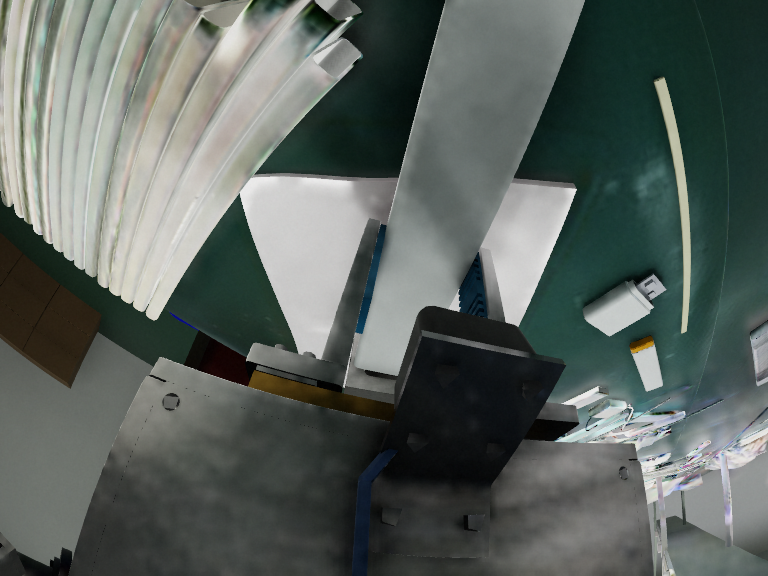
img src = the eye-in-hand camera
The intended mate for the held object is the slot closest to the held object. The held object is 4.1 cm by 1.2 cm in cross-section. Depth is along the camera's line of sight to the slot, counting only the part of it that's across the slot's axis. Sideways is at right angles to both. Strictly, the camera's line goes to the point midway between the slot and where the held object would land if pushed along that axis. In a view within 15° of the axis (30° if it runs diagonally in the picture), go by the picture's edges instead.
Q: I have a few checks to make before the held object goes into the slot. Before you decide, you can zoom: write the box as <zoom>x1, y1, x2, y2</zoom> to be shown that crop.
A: <zoom>280, 170, 500, 390</zoom>
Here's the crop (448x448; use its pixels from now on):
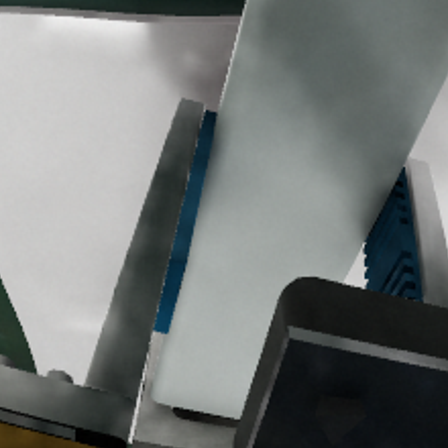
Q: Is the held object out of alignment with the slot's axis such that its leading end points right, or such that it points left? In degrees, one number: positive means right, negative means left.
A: -0.1
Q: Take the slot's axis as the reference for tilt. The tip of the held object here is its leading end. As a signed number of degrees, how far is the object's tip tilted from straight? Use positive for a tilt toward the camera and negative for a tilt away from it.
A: +5.0°
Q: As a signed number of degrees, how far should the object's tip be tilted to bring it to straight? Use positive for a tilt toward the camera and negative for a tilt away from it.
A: -5.0°
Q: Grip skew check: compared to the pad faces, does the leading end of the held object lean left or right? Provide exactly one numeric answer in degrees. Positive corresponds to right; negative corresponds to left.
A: 0.5
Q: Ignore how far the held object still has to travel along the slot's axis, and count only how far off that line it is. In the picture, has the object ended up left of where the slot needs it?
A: Yes
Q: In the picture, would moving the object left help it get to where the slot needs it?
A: No
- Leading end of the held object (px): (211, 398)
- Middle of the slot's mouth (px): (234, 410)
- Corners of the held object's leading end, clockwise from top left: (154, 370), (271, 394), (269, 425), (147, 400)
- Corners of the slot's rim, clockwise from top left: (175, 382), (295, 402), (293, 437), (170, 417)
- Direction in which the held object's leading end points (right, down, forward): [-0.19, 0.66, 0.72]
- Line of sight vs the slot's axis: 25.9°
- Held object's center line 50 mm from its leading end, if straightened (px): (239, 322)
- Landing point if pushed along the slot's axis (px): (209, 402)
